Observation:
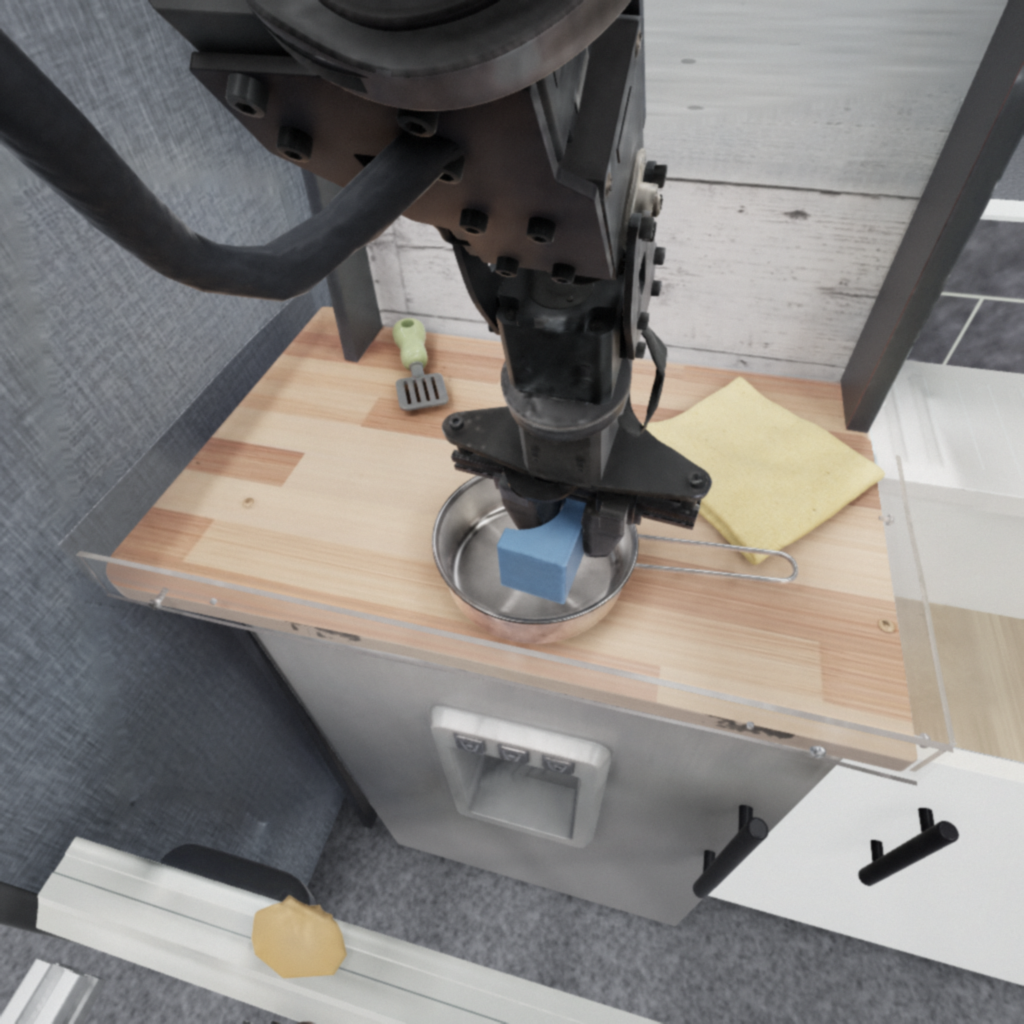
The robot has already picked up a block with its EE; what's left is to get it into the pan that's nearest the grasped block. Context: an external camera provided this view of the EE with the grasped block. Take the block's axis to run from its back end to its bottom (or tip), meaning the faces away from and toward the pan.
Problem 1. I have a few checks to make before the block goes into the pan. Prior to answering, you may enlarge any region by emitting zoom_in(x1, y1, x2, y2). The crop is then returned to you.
zoom_in(290, 300, 760, 770)
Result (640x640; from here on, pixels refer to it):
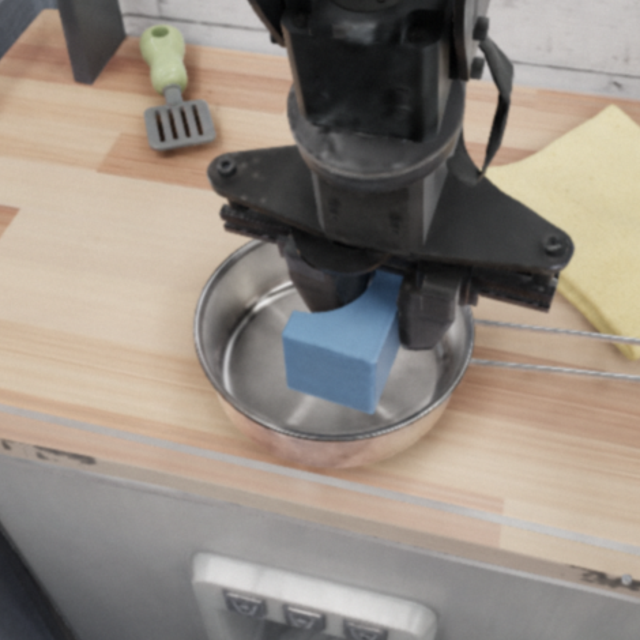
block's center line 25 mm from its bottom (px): [361, 283]
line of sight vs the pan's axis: 39°
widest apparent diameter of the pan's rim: 267 px
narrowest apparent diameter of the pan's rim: 209 px
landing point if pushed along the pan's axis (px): [359, 336]
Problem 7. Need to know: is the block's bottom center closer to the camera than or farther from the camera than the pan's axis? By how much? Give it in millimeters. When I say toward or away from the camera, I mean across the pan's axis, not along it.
closer, 8.3 mm
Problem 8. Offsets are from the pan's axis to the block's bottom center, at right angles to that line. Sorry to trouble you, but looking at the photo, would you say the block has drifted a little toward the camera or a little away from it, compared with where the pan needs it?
toward
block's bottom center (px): [360, 329]
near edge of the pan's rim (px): [330, 434]
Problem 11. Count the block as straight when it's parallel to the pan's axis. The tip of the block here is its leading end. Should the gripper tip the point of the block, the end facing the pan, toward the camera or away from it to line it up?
Toward the camera
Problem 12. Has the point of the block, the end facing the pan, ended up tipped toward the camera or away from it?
Away from it
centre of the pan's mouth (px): [333, 317]
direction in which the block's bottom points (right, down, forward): [0.04, 0.63, 0.78]
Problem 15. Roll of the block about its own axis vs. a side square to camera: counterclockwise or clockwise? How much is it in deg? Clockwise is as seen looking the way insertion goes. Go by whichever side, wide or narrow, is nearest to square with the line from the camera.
clockwise, 18°
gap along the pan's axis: 4.1 mm
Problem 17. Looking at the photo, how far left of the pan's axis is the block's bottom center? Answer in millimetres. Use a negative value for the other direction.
-9.4
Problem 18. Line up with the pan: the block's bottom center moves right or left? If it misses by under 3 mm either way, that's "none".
left
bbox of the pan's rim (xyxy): [200, 224, 467, 432]
